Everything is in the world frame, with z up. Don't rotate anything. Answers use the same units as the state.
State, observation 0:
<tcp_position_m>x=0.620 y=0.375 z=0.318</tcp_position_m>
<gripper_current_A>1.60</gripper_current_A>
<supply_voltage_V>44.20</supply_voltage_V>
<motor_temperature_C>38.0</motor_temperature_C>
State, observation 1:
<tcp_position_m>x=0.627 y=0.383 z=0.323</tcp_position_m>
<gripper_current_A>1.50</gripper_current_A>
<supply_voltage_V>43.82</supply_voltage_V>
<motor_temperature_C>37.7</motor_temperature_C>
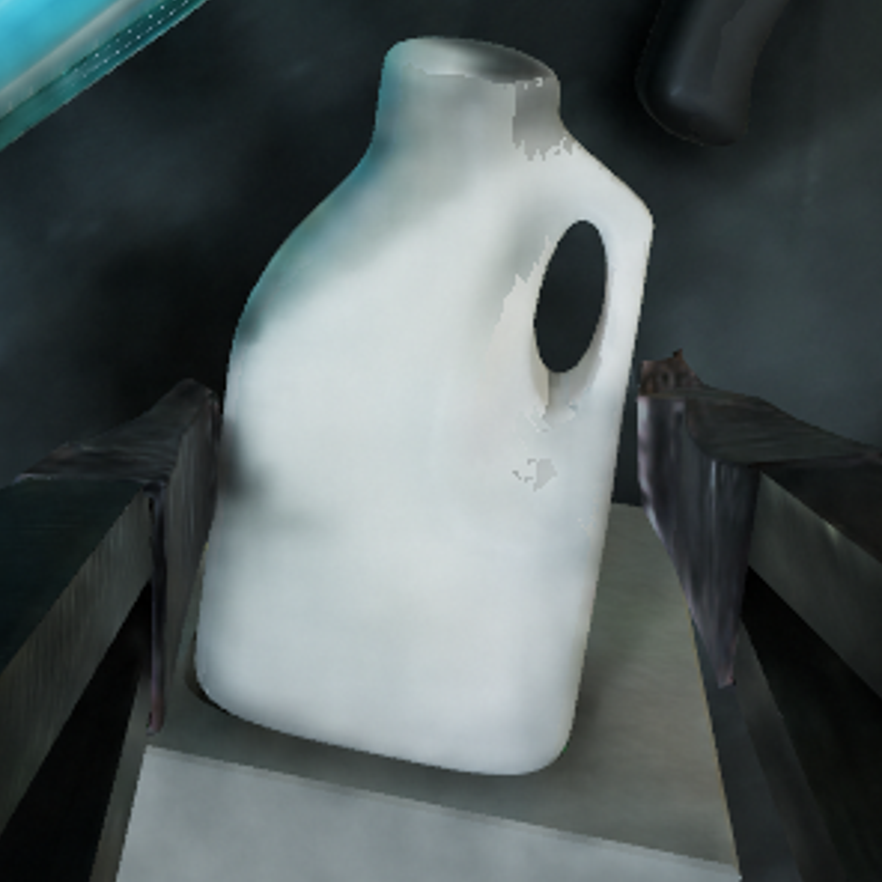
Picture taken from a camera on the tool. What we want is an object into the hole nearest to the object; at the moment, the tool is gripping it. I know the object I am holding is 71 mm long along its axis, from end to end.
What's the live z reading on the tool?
0.323 m
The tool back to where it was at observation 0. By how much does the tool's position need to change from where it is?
x=-0.007 y=-0.008 z=-0.005
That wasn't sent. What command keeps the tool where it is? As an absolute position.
x=0.627 y=0.383 z=0.323
